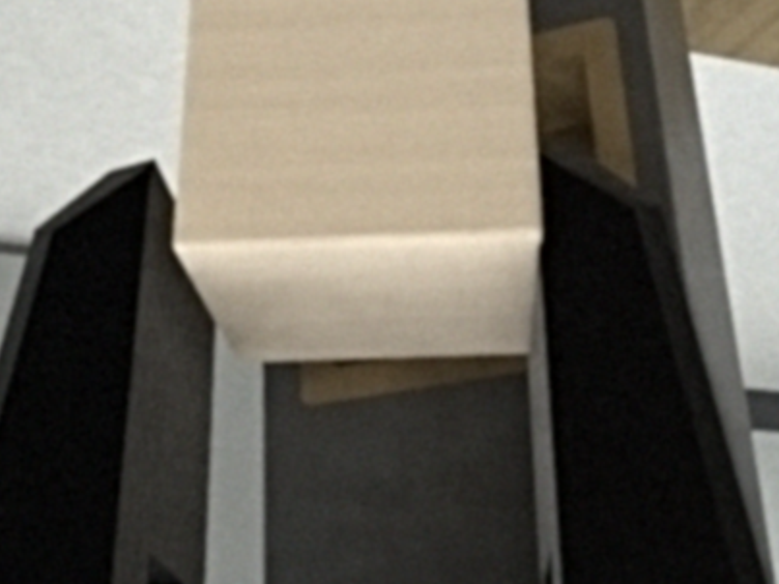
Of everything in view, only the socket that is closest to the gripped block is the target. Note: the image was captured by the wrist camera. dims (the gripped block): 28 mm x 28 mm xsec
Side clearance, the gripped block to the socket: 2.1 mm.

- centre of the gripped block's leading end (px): [382, 223]
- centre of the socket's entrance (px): [459, 208]
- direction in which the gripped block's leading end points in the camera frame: [0.08, 0.43, 0.90]
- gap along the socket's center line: 18.3 mm
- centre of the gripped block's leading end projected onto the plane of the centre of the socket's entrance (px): [445, 283]
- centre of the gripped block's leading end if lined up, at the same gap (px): [399, 140]
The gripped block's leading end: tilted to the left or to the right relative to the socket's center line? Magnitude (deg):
left, 18°
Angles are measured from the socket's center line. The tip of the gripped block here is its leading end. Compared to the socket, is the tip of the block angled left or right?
Left.
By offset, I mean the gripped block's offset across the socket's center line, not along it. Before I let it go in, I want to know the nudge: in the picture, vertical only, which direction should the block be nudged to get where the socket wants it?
Up
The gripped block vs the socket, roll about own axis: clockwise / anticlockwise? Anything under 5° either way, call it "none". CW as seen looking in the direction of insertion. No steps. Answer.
none
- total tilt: 18°
